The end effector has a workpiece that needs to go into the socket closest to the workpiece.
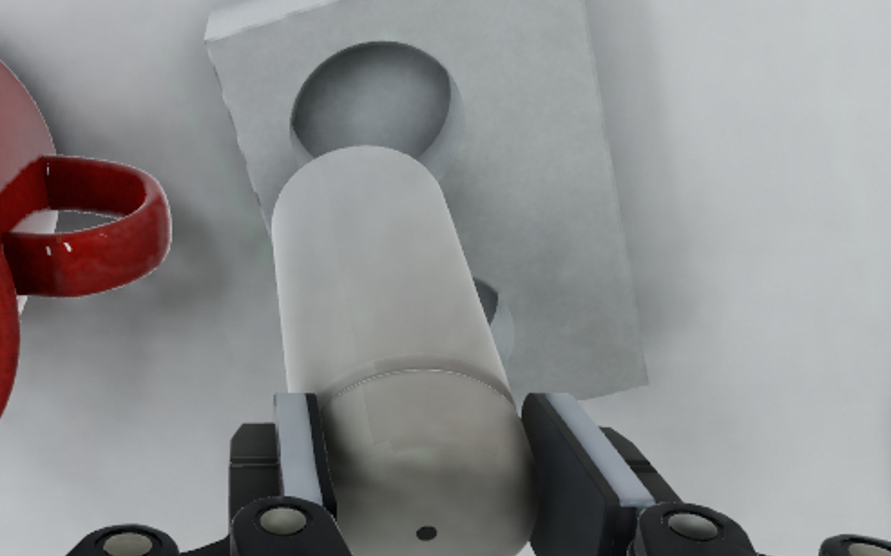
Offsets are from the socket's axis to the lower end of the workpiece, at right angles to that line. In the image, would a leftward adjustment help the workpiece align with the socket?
No

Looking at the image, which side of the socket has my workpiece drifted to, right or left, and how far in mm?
Left, 8 mm

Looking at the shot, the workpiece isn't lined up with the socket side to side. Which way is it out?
Left

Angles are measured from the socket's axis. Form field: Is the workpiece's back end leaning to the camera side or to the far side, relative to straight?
The back end leans 11° to the far side.

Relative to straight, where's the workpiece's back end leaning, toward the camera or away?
It's leaning away from the camera.

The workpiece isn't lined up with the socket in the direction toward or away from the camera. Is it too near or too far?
Too far
